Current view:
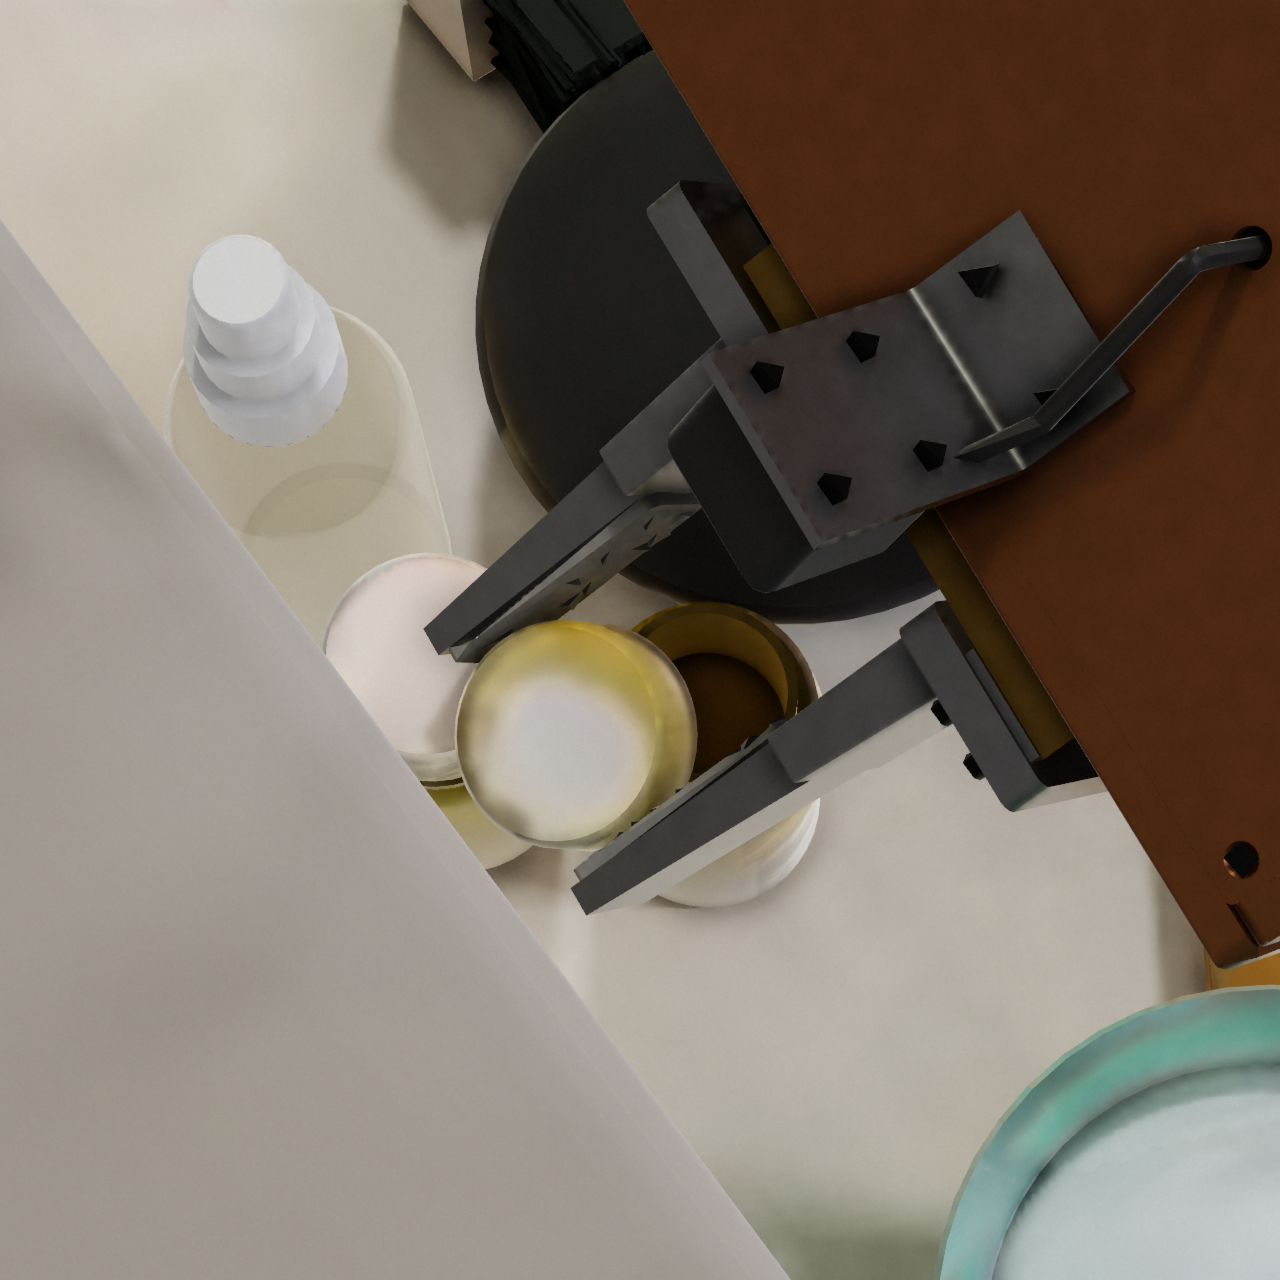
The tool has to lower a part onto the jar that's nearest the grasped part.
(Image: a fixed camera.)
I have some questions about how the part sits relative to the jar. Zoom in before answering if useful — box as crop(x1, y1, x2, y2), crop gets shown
crop(270, 380, 910, 1020)
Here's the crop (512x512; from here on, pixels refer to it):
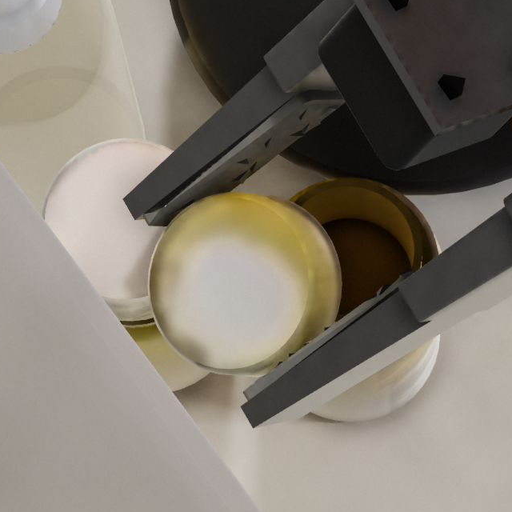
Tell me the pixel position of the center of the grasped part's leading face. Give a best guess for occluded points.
(259, 285)
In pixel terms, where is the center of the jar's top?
(348, 250)
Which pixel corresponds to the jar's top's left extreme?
(273, 250)
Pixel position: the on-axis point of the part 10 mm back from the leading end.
(237, 283)
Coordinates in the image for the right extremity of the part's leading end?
(345, 284)
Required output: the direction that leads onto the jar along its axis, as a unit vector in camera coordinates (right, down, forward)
[0.02, 0.24, 0.97]
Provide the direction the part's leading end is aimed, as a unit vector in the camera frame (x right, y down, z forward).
[0.35, 0.05, 0.93]
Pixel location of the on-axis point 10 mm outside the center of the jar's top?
(347, 237)
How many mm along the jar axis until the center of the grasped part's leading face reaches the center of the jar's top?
Hard to tell when looking along the axis: probably 0 to 40 mm. A side view would settle it.
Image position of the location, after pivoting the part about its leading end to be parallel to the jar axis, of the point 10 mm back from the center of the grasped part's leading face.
(257, 273)
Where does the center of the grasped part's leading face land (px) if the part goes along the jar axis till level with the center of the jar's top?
(260, 296)
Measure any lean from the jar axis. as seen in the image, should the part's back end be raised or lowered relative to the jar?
it should be raised.
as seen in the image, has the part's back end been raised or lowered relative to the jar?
it's been lowered.
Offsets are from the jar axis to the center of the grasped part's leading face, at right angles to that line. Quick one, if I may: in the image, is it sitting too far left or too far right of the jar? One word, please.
left
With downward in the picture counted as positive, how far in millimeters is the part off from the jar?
+8.2 mm
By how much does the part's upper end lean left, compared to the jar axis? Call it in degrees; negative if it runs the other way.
19
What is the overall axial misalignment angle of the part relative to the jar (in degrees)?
22°
